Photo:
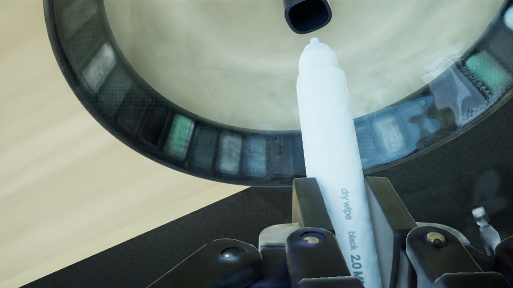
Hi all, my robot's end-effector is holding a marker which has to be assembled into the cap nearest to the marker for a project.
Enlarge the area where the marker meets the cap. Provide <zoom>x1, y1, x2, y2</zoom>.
<zoom>250, 0, 400, 150</zoom>
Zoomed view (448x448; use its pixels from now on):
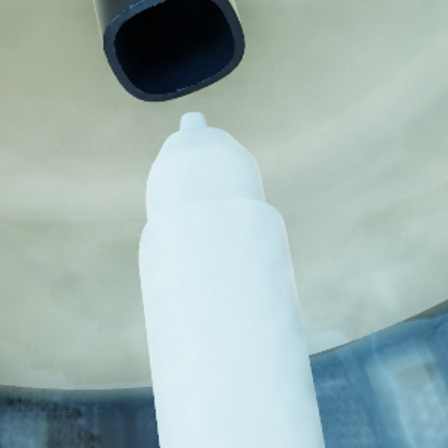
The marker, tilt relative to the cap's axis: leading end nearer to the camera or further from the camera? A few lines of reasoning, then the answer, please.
If it were straight, the marker would be seen about 43° from end-on
It's seen about 41° from end-on
Its rear end leans 43 - 41 = 2° nearer to the camera, so its leading end points further from the camera
=> Further
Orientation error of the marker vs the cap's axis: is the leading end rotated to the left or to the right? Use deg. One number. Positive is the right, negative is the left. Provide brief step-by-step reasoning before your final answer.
Leading end at x=192, y=117
50 mm back along its center line: x=234, y=404
If it were straight, that would be at x=269, y=407
The difference has a component of 33.3 px to the left
At about 8.77 px/mm, that's 33.3 / 8.77 = 3.8 mm
Its rear end leans asin(3.8 / 50) = 4° that way, so its leading end points to the right
=> 4
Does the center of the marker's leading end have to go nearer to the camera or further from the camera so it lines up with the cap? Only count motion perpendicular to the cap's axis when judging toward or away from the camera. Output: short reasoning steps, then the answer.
Leading end at x=192, y=117, cap at x=174, y=45
Gap along the axis ≈ 5.3 mm
Pushed straight in, it lands at x=185, y=91
Its miss has a component of 47.2 px further from the camera
Scale that way ≈ 5.67 px/mm
Offset = 47.2 / 5.67 = 8.3 mm
=> Nearer
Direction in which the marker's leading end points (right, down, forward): [-0.03, -0.78, 0.62]
